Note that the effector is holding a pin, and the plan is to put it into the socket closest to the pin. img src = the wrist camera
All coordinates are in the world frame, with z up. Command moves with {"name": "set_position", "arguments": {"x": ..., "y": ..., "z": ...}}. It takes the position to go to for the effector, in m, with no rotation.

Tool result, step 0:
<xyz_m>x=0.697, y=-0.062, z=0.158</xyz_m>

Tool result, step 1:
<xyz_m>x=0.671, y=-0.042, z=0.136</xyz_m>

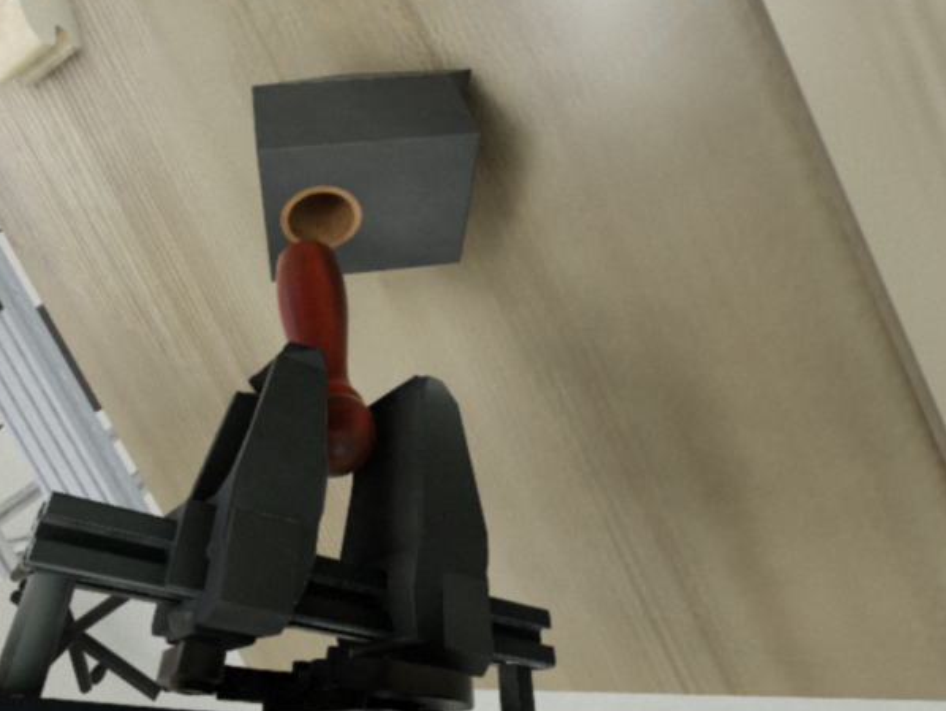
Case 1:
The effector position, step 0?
x=0.697, y=-0.062, z=0.158
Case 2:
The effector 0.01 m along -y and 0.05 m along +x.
{"name": "set_position", "arguments": {"x": 0.721, "y": -0.052, "z": 0.136}}
